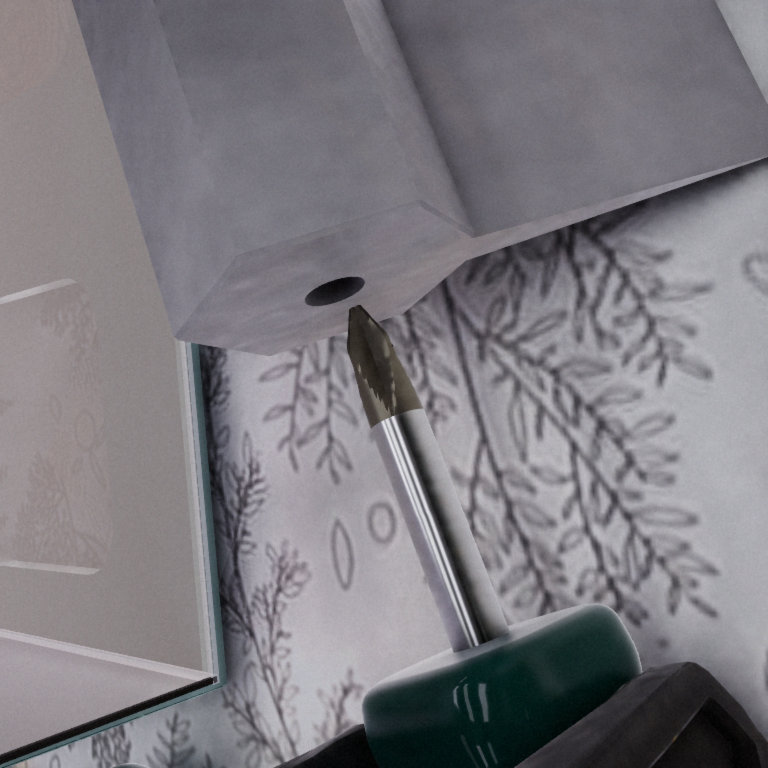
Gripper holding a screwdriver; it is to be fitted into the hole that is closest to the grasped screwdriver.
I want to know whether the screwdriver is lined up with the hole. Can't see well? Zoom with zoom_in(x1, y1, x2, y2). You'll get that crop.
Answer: zoom_in(170, 150, 560, 540)
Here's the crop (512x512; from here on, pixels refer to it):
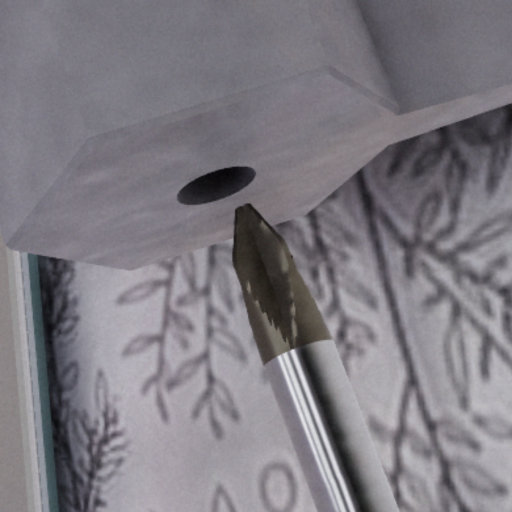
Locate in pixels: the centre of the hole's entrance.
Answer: (216, 186)
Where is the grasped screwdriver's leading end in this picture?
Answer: (243, 207)
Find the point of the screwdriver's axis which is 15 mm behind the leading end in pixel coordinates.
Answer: (306, 373)
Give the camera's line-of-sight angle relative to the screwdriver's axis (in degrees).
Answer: 72
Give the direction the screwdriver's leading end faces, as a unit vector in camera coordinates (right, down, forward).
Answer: [-0.35, -0.91, 0.22]
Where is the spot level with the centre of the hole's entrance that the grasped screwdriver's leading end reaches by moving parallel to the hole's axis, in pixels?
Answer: (232, 177)
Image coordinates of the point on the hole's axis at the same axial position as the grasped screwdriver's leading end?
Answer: (227, 216)
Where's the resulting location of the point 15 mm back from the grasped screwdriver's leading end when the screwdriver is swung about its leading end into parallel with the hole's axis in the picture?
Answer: (303, 374)
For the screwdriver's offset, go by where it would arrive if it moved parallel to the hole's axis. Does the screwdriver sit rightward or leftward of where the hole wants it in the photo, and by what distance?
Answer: Rightward, 1.5 mm
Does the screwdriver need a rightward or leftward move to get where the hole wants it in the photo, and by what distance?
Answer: Leftward, 1.5 mm
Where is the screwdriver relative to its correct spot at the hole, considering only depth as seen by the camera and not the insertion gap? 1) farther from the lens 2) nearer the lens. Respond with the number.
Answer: 2
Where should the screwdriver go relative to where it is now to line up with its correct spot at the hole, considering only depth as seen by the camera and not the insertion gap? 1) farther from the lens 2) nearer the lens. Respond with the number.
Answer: 1
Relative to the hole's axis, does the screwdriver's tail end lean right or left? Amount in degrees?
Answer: 1° right
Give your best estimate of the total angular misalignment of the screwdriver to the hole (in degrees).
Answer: 1
